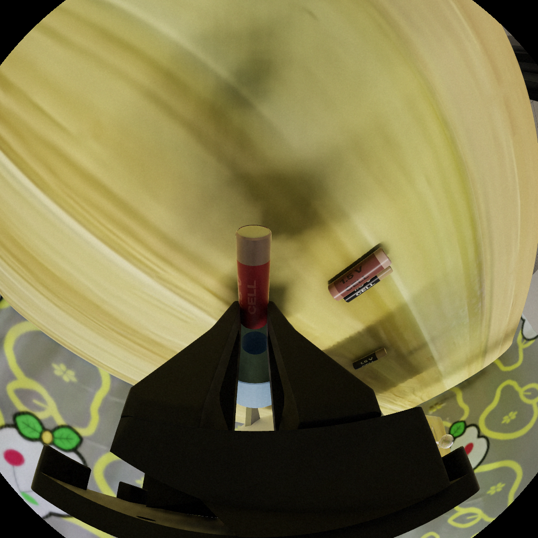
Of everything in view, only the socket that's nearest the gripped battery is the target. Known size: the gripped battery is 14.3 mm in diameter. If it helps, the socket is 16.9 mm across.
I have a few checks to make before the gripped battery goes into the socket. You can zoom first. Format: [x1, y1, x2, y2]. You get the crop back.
[170, 220, 330, 380]
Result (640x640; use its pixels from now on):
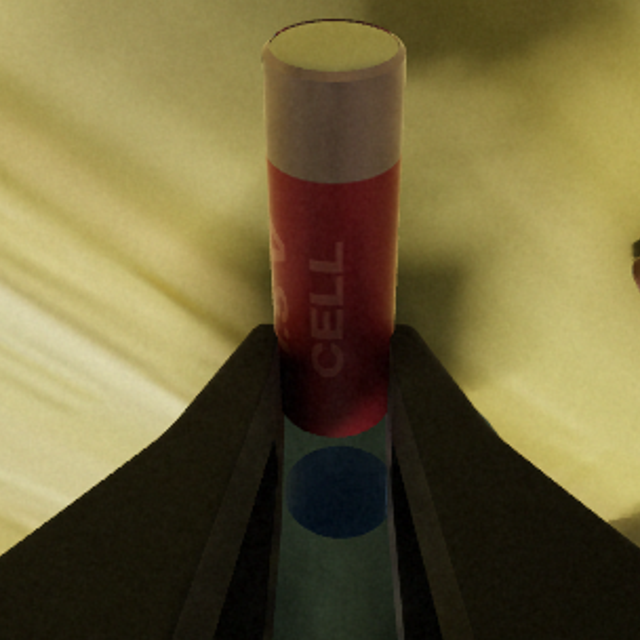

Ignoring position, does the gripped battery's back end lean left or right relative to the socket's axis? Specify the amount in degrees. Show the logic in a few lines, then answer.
Leading end at [335, 405]
50 mm back along its center line: [334, 48]
If it were straight, that would be at [335, 72]
The difference has a component of 2.1 px left
At about 10.32 px/mm, that's 2.1 / 10.32 = 0.2 mm
Its back end leans asin(0.2 / 50) = 0° that way
Answer: 0°

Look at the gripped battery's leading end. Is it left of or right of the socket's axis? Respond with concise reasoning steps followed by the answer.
Leading end at [335, 405], socket at [340, 490]
Gap along the axis ≈ 23.8 mm
Pushed straight in, it lands at [335, 502]
Its miss has a component of 4.4 px left
Scale that way ≈ 6.67 px/mm
Offset = 4.4 / 6.67 = 0.7 mm
Answer: left

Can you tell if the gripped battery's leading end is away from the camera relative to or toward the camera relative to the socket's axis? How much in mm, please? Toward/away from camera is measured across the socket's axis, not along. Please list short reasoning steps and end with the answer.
Leading end at [335, 405], socket at [340, 490]
Gap along the axis ≈ 23.8 mm
Pushed straight in, it lands at [335, 502]
Its miss has a component of 11.8 px toward the camera
Scale that way ≈ 5.53 px/mm
Offset = 11.8 / 5.53 = 2.1 mm
Answer: toward, 2.1 mm

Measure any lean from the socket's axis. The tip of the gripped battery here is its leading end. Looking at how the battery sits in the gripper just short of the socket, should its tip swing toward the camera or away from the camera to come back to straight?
Its tip should swing 6° away from the camera.
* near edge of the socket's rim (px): [340, 538]
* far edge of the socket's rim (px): [339, 445]
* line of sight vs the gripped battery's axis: 44°
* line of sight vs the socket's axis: 33°
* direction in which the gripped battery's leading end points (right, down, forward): [-0.04, 0.84, 0.55]
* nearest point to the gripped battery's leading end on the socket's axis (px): [340, 392]
